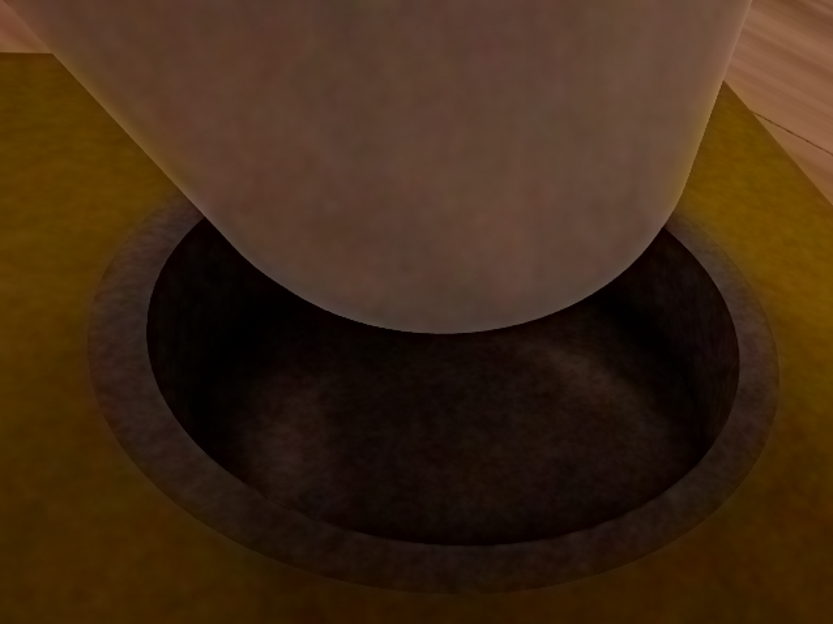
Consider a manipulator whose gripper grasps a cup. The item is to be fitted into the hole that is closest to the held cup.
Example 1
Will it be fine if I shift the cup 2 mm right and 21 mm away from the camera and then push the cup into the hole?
No. That move goes the wrong way. Swing the cup's top 9° right and 14° away from the camera, pivoting on its bottom. Move the cup 2 mm right and 21 mm toward the camera. Then guide it straight in.
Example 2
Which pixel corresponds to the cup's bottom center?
(454, 136)
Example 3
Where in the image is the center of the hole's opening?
(470, 307)
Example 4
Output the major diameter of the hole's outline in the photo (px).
592 px
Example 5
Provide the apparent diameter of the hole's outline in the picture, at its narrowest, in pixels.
392 px
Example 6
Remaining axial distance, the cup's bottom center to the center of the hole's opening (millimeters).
10 mm
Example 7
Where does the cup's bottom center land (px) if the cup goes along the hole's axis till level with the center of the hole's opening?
(454, 205)
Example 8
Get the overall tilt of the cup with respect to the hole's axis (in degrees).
17°
